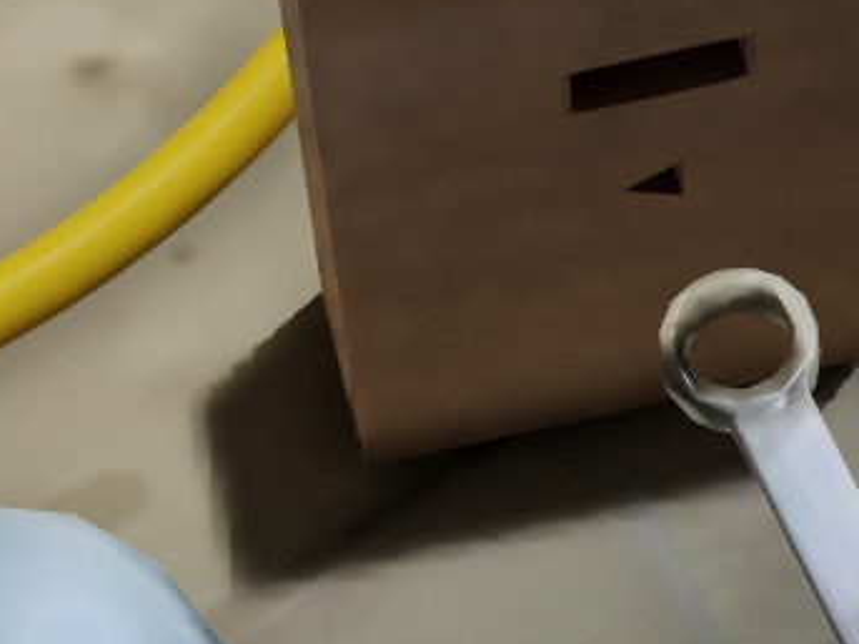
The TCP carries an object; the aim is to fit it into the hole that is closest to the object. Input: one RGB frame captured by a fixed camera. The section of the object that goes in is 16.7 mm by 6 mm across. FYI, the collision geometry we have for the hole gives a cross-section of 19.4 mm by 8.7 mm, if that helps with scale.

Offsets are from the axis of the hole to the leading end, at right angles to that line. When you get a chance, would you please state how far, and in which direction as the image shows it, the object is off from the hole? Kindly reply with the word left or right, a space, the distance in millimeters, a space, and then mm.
left 1.0 mm

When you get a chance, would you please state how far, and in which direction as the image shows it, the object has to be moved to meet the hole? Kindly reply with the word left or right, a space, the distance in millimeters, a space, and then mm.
right 1.0 mm

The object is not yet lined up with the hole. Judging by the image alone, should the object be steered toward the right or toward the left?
Toward the right

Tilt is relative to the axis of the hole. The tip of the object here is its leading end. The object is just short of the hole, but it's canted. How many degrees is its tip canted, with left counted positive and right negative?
+10°

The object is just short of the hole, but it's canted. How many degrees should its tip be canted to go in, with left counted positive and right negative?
-10°

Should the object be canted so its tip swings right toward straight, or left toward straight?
Right

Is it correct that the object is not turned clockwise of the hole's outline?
Yes
